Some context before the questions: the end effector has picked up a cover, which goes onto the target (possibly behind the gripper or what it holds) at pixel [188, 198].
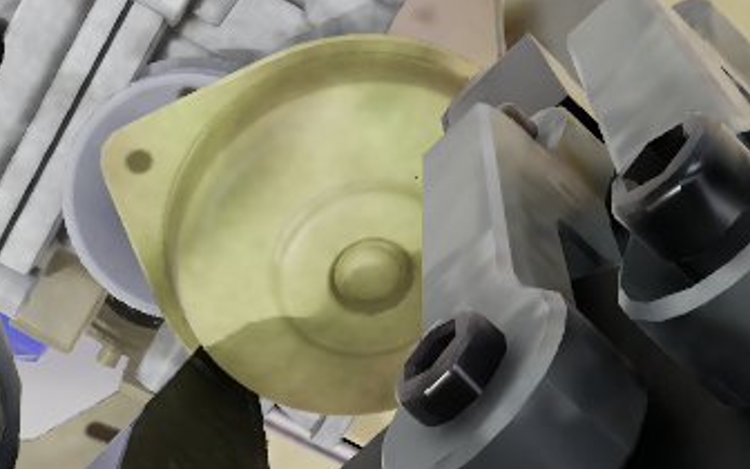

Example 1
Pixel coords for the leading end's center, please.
(355, 231)
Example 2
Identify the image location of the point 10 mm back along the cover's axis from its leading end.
(369, 269)
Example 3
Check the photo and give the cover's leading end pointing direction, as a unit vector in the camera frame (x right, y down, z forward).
[-0.18, -0.41, 0.89]
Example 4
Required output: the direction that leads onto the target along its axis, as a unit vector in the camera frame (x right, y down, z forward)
[-0.03, -0.14, 0.99]
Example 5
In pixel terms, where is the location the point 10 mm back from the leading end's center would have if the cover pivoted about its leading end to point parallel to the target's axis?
(356, 246)
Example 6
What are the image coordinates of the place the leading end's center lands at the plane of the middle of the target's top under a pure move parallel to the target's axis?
(353, 214)
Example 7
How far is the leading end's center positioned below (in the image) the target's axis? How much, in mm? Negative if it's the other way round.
+2
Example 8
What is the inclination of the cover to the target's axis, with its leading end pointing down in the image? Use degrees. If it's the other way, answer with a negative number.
-17
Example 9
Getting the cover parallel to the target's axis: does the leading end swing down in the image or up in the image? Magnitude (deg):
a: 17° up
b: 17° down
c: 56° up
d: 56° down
b
